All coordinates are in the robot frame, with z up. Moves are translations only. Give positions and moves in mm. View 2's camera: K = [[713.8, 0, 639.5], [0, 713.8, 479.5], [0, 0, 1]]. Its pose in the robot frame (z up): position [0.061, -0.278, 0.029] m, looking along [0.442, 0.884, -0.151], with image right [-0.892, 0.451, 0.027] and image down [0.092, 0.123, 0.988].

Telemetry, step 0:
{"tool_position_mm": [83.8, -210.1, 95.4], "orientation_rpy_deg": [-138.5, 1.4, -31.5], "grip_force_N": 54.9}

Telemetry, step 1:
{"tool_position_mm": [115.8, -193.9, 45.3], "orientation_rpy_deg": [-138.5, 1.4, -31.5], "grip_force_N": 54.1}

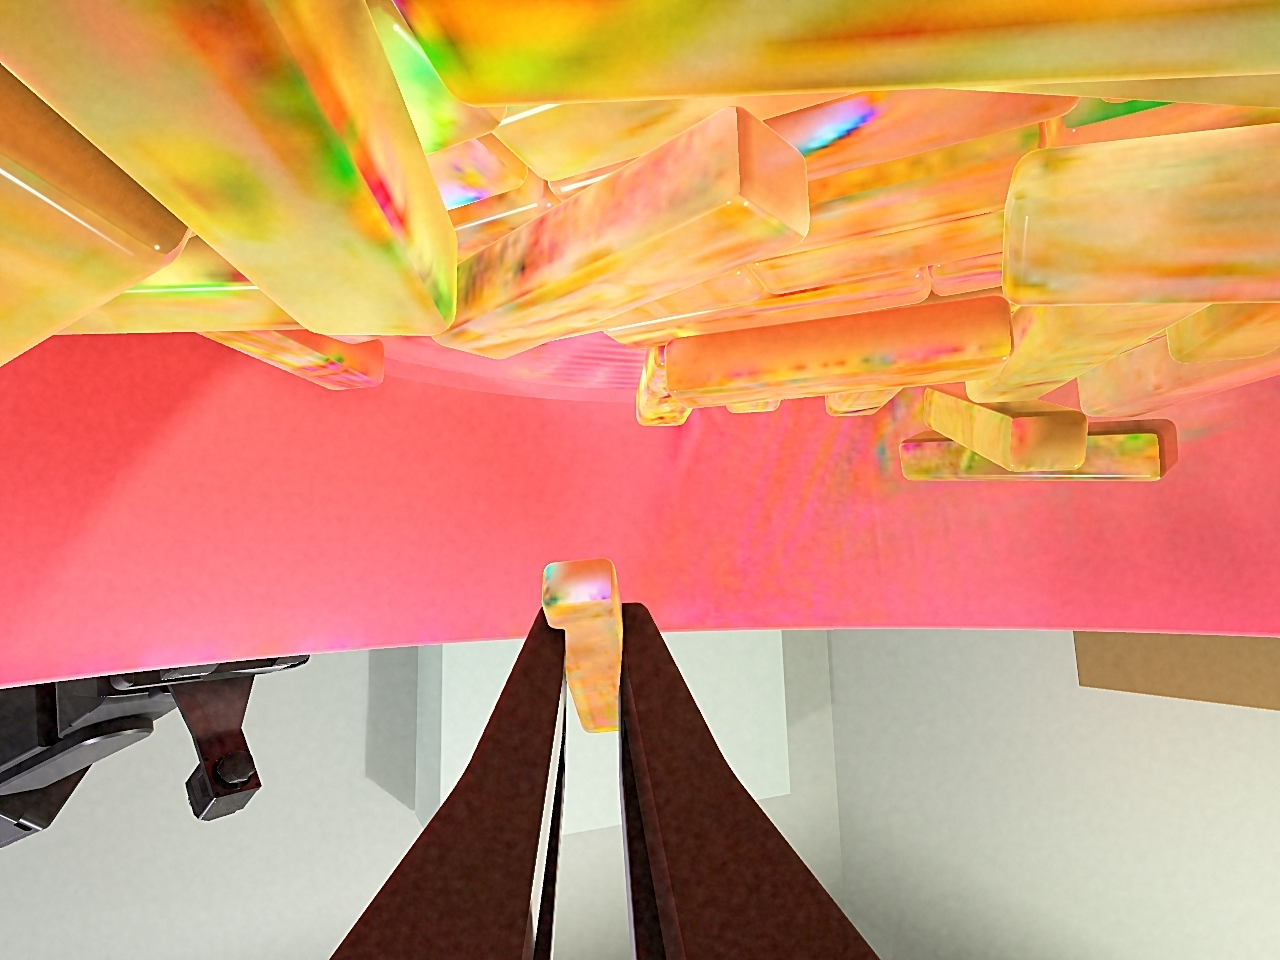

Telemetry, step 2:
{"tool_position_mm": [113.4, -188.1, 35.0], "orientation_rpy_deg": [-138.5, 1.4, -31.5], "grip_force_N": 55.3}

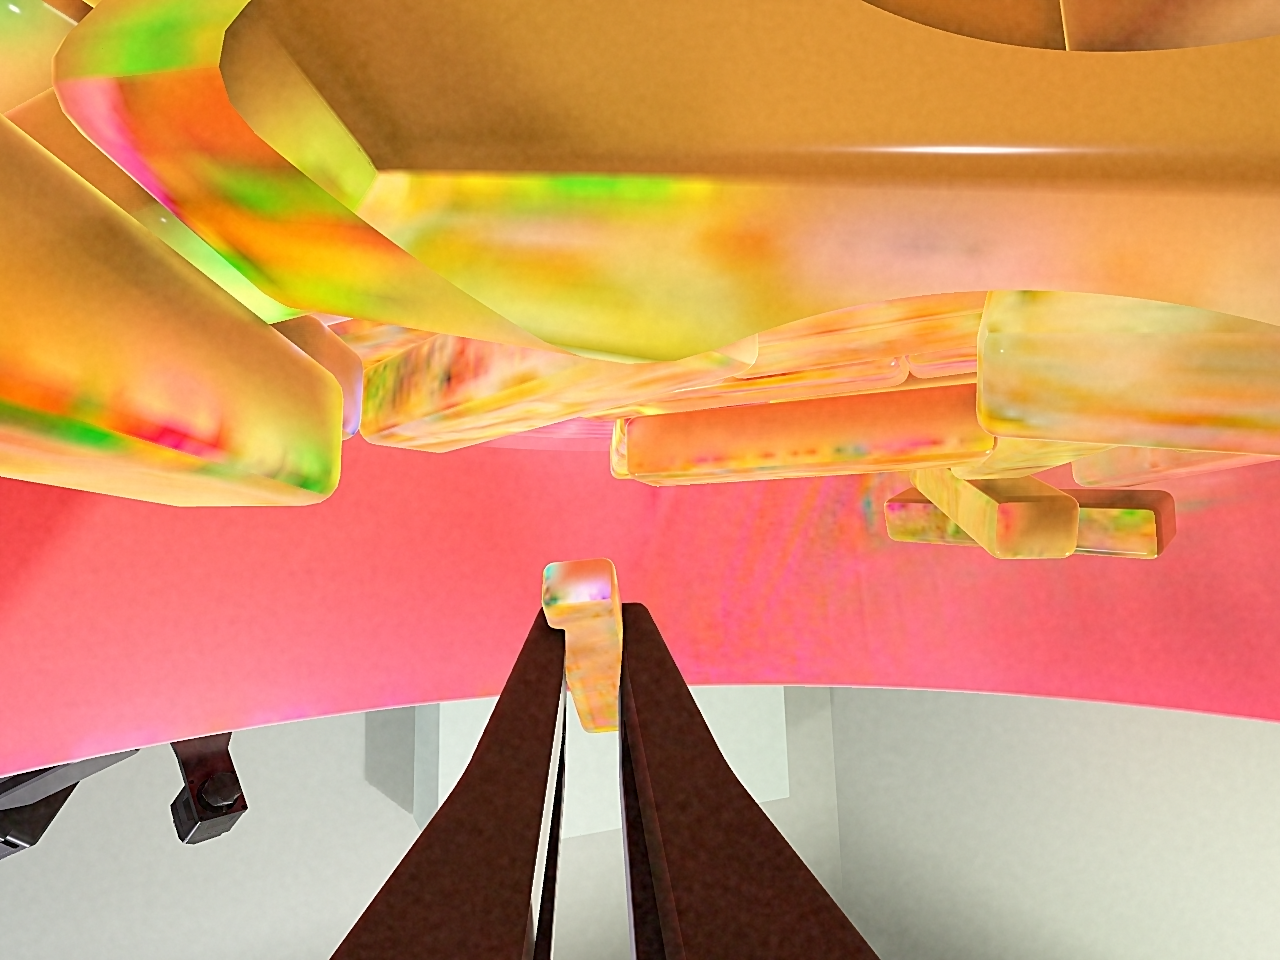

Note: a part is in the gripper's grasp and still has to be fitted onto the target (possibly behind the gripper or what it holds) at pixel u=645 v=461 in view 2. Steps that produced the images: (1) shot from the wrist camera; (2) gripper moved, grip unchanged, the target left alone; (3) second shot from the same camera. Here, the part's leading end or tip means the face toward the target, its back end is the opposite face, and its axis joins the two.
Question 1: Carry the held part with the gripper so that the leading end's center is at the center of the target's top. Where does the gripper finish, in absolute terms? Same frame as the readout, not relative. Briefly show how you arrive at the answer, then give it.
Now at [113.4, -188.1, 35.0]
Move by [-6.8, 4.0, -25.1]
x: 113.4 - 6.8 = 106.6
y: -188.1 + 4.0 = -184.1
z: 35.0 - 25.1 = 9.9
Final answer: [106.6, -184.1, 9.9]

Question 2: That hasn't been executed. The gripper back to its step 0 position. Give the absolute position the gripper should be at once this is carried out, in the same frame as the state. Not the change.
[83.8, -210.1, 95.4]
